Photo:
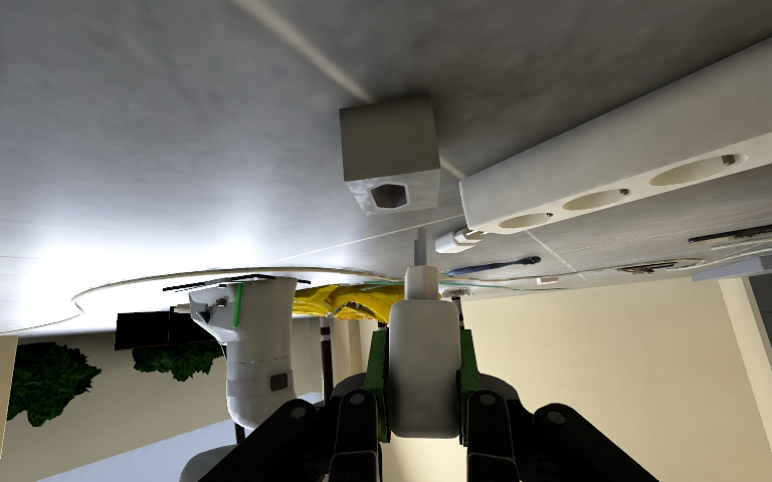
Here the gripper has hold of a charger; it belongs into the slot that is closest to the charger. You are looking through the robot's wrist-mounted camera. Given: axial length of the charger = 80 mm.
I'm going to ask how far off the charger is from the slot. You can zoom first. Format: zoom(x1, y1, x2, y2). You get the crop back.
zoom(180, 102, 560, 482)
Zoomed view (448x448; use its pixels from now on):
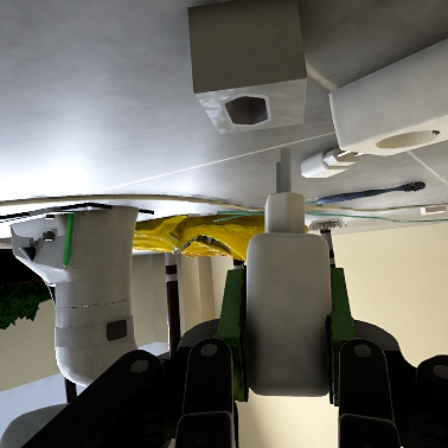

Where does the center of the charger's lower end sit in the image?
[282, 156]

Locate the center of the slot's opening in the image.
[247, 112]

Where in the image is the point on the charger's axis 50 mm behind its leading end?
[284, 289]

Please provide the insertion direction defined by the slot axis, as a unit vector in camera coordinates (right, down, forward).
[-0.09, -0.97, 0.22]

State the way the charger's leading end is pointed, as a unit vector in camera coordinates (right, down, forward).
[0.02, -0.96, 0.28]

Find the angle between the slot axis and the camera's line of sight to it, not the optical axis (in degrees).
70°

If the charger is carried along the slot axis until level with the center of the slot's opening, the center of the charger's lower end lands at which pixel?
[277, 108]

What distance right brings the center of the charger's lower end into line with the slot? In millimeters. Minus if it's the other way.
-12.1

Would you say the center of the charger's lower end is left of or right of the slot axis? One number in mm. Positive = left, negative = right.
-12.1

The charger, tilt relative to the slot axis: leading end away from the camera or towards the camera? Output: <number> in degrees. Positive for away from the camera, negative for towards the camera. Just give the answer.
4

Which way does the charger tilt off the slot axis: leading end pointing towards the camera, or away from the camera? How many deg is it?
Away, 4°

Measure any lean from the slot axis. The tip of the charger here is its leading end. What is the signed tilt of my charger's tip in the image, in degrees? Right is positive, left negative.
6°

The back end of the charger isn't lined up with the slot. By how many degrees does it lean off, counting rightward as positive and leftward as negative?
-6°
